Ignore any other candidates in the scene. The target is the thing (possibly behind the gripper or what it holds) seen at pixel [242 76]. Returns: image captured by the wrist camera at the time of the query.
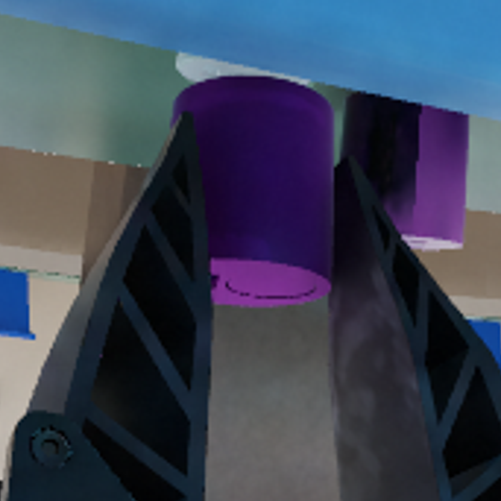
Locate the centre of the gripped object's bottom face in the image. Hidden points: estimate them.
(253, 112)
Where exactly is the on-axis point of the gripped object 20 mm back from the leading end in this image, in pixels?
(247, 224)
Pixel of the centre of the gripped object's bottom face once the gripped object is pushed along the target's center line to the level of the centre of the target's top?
(257, 78)
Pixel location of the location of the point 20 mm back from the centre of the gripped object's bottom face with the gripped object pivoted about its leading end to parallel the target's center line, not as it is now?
(241, 230)
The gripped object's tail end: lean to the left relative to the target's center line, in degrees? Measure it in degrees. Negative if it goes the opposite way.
-2
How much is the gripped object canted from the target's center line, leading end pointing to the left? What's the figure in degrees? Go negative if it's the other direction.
2
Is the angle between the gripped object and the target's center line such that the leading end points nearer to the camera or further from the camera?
Further
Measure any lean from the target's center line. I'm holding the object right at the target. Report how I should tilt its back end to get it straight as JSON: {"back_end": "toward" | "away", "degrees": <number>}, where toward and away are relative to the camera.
{"back_end": "away", "degrees": 13}
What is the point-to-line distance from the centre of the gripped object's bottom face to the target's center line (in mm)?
2
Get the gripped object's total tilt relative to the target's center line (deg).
13
